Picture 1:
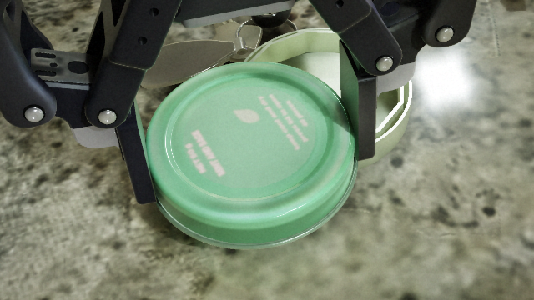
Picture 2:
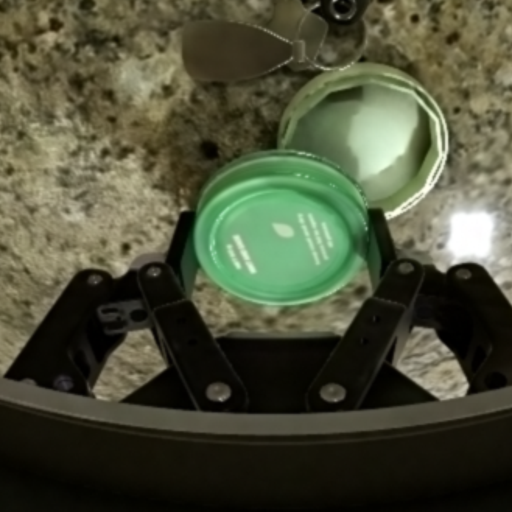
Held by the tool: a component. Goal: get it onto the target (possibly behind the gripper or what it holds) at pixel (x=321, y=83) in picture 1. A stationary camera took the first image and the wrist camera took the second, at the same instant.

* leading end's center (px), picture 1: [251, 160]
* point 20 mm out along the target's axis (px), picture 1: [320, 43]
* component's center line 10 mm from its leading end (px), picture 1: [249, 141]
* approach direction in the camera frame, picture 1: [0.07, 0.64, 0.76]
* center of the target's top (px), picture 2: [365, 156]
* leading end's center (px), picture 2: [281, 225]
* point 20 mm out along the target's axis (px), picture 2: [373, 184]
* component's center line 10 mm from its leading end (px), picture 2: [281, 240]
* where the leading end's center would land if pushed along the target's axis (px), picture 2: [281, 223]
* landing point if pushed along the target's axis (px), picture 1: [252, 162]
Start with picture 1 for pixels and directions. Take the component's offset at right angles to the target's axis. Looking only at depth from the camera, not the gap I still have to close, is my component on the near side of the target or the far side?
It's on the near side.
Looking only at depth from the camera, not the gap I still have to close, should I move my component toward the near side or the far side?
Toward the far side.
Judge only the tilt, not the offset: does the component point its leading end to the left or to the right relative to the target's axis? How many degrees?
1.0 degrees left
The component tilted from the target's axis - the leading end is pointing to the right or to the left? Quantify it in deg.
1.0 degrees left
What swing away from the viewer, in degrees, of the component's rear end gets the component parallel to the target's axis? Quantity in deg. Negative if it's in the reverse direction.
0.9
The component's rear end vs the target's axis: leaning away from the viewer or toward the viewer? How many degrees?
0.9 degrees toward
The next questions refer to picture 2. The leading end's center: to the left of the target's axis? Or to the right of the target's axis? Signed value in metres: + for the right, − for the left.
-0.0355
